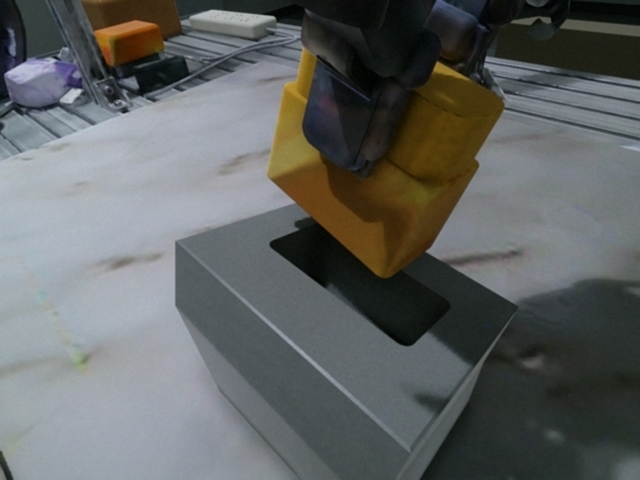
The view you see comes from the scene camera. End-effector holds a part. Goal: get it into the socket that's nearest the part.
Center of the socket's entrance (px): (357, 273)
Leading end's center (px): (347, 208)
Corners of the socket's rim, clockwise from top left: (264, 243), (323, 220), (454, 304), (407, 350)
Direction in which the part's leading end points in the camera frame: [-0.23, 0.69, 0.69]
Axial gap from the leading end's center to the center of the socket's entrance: 18 mm
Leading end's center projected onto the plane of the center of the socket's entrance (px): (336, 246)
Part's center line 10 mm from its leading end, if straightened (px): (353, 185)
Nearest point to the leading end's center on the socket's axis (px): (369, 233)
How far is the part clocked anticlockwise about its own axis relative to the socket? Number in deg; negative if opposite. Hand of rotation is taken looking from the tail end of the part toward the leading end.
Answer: -1.2
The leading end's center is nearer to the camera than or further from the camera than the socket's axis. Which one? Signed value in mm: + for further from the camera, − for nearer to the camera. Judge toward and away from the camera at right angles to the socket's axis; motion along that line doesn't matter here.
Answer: +14
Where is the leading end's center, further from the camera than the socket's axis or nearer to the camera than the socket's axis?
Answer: Further
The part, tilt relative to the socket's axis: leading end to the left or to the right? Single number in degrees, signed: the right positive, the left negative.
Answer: -4.7
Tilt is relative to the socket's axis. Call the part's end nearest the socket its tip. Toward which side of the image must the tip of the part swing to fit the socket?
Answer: Right
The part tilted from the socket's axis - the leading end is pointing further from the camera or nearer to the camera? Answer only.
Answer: Further
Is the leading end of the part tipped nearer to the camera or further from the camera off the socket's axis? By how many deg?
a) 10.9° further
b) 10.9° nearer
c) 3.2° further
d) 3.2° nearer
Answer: a
